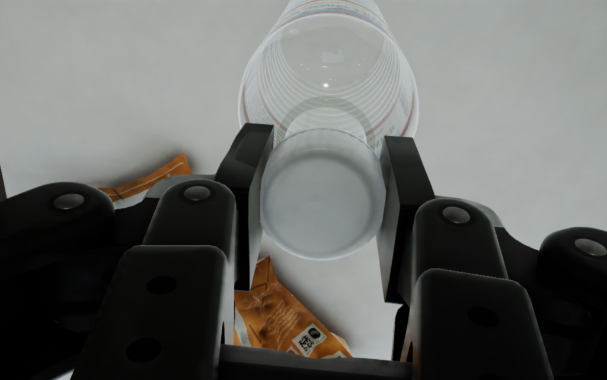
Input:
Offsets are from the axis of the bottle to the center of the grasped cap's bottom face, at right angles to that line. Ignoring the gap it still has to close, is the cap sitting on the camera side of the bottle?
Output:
Yes
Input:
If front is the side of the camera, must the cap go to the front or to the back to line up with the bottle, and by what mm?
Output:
To the back, 3 mm.
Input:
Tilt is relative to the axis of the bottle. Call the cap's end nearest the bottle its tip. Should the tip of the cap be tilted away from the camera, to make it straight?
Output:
No
